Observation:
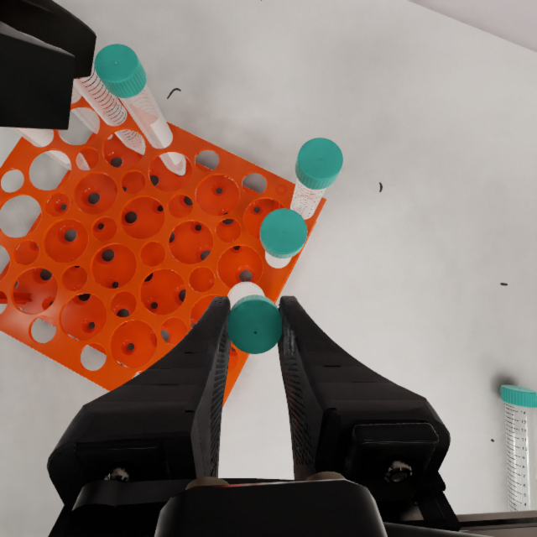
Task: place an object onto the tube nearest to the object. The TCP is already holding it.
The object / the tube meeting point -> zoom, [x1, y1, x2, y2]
[210, 250, 340, 380]
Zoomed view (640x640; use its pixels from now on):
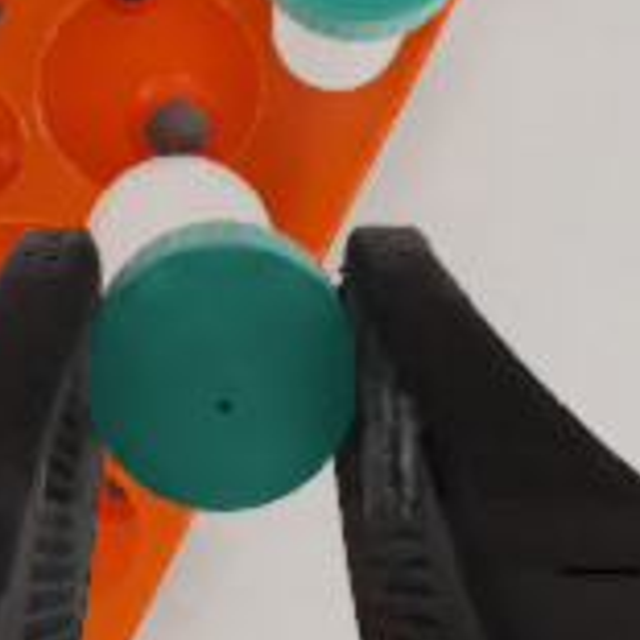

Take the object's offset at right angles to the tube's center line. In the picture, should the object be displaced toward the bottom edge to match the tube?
No

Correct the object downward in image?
No

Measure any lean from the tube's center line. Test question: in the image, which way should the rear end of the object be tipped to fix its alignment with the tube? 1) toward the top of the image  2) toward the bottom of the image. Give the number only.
1

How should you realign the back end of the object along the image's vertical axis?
Tilt it up
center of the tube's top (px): [178, 250]
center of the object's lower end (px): [221, 347]
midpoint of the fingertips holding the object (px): [220, 312]
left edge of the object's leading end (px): [90, 349]
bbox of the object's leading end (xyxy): [90, 218, 350, 474]
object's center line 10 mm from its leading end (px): [223, 378]
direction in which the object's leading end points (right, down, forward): [-0.07, -0.06, 1.00]
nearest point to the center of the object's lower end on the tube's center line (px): [174, 248]
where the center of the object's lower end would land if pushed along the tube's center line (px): [223, 345]
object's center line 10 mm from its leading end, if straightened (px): [215, 352]
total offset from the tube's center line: 0.0090 m
